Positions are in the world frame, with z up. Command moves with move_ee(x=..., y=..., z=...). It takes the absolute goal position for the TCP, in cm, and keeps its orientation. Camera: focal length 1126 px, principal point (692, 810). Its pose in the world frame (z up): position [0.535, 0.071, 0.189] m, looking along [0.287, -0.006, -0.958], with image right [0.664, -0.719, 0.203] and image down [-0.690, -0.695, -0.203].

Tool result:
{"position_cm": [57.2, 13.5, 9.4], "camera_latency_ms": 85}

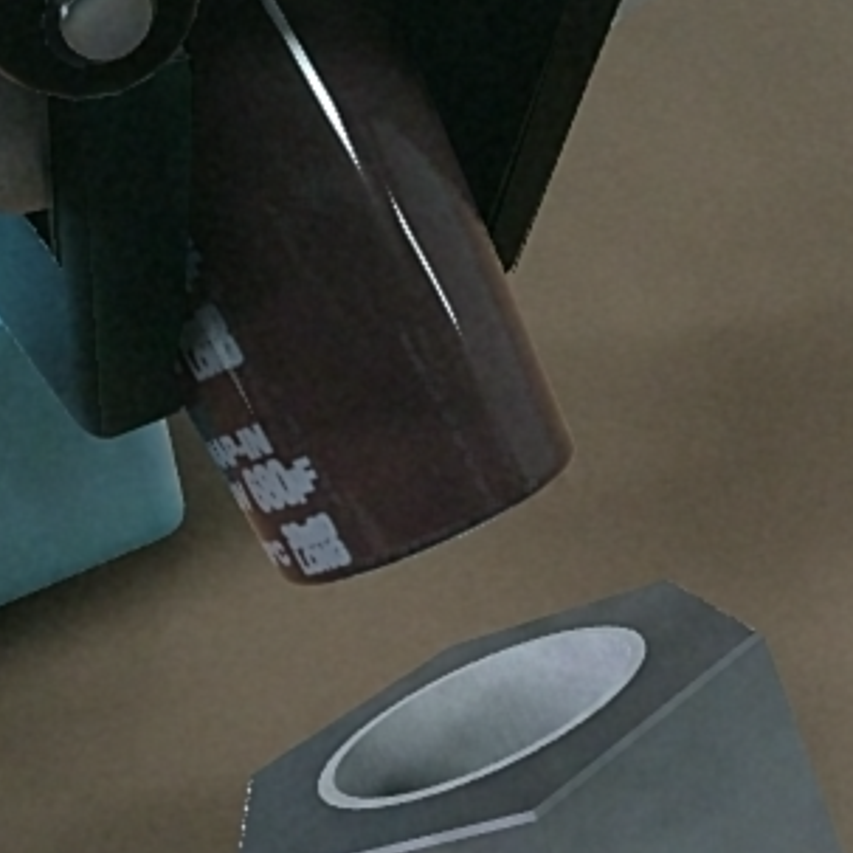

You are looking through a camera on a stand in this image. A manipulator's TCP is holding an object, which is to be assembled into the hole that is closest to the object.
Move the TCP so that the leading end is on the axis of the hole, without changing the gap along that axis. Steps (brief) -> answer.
Now at [57.2, 13.5, 9.4]
Move by [-0.4, 0.1, -0.1]
x: 57.2 - 0.4 = 56.8
y: 13.5 + 0.1 = 13.6
z: 9.4 - 0.1 = 9.3
Final answer: move_ee(x=56.8, y=13.6, z=9.3)
